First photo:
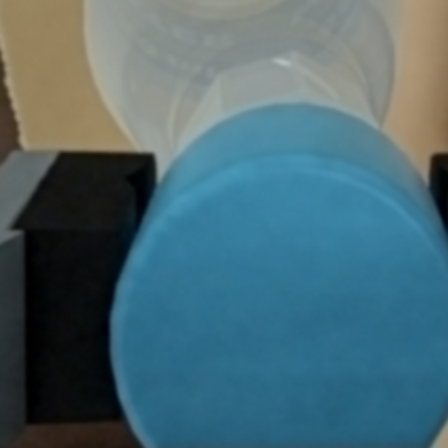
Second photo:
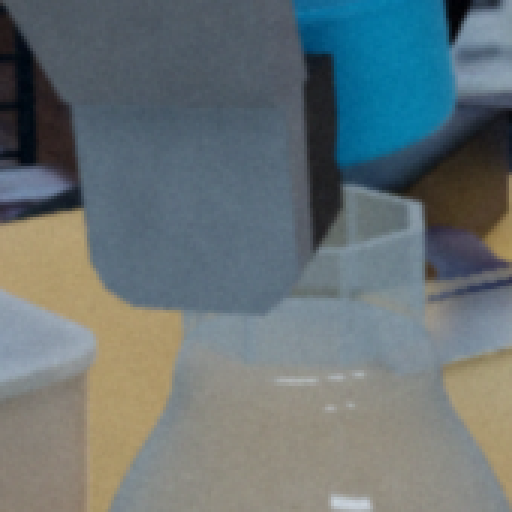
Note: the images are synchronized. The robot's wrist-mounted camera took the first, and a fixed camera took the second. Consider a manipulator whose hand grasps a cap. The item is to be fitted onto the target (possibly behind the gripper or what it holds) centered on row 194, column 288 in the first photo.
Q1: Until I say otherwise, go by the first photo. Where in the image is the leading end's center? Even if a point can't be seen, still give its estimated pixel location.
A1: (292, 248)

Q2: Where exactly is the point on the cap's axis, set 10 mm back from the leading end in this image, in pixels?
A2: (291, 306)

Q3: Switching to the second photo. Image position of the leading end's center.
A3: (304, 126)

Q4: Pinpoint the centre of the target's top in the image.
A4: (304, 215)

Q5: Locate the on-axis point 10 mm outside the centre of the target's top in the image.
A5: (302, 118)

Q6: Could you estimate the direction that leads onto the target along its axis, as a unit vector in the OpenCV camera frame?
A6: [0.02, 1.00, 0.09]

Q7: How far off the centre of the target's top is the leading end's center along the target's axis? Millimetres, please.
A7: 9.3 mm

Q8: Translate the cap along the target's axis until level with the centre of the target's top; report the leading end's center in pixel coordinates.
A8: (305, 217)

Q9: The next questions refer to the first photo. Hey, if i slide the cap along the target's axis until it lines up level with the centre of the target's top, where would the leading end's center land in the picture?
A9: (281, 197)

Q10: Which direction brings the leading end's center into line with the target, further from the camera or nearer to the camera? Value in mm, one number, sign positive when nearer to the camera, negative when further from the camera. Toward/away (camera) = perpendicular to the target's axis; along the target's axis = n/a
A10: 0.2

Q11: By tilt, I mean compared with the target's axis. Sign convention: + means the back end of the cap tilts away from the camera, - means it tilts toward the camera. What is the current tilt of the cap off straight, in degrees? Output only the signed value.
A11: -7

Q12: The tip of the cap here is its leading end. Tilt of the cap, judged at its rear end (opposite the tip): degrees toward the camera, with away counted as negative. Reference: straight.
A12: 7°

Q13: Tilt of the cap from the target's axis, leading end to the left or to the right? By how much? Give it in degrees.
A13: 6 deg right

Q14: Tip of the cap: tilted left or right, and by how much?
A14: Right by 6°
